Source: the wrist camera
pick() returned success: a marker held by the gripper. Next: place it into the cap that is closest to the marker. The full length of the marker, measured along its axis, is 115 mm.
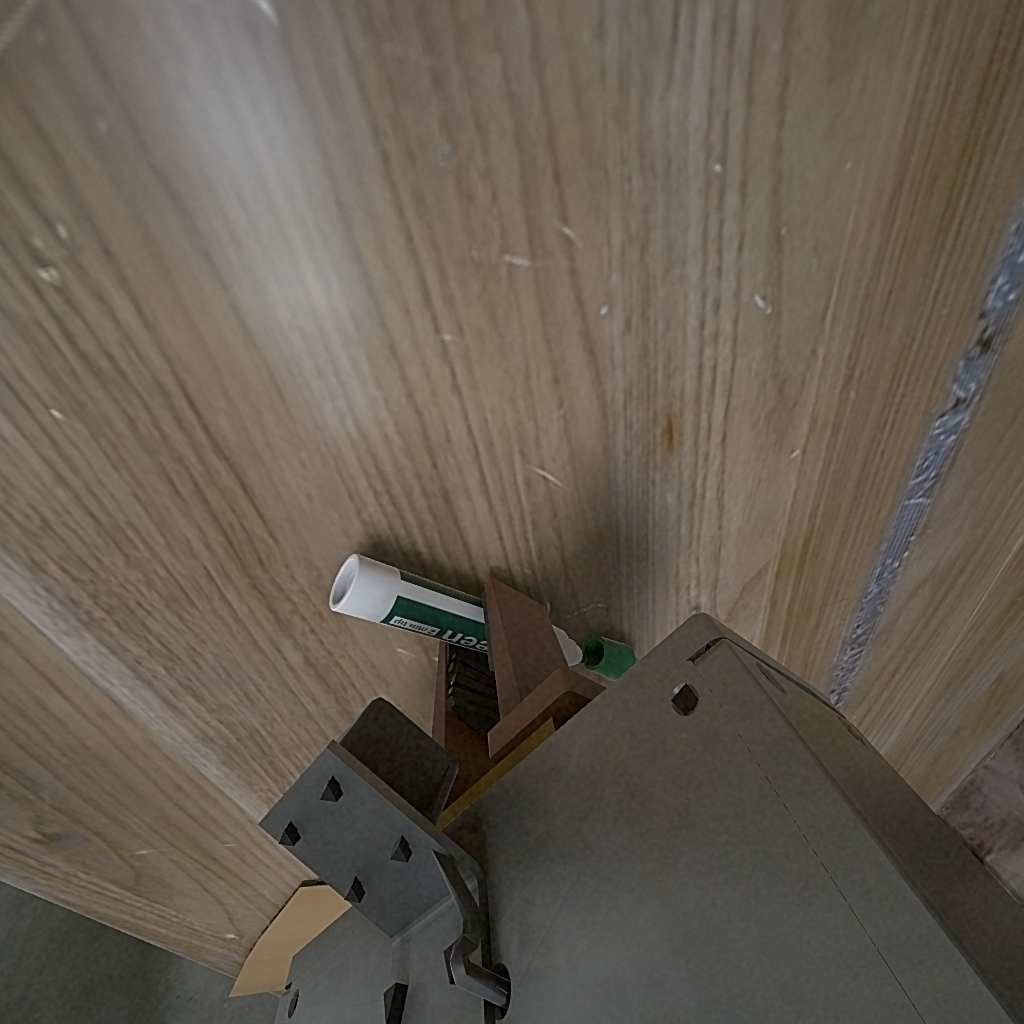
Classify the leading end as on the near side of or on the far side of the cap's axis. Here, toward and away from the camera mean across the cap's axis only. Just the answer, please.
Near side

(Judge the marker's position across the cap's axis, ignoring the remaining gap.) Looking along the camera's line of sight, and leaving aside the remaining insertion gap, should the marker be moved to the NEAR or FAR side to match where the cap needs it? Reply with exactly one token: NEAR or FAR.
FAR
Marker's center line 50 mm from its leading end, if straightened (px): (497, 627)

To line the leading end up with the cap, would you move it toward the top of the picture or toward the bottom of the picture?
Up
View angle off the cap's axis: 45°
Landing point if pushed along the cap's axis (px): (593, 661)
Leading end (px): (586, 659)
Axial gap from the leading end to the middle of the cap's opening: 4 mm

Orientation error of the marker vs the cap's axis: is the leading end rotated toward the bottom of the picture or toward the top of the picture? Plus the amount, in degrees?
Up, 1°

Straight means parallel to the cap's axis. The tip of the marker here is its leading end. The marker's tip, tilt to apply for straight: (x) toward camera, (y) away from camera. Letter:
x

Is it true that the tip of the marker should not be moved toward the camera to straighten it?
No
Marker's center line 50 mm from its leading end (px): (504, 632)
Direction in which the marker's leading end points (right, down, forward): [0.74, 0.40, 0.55]
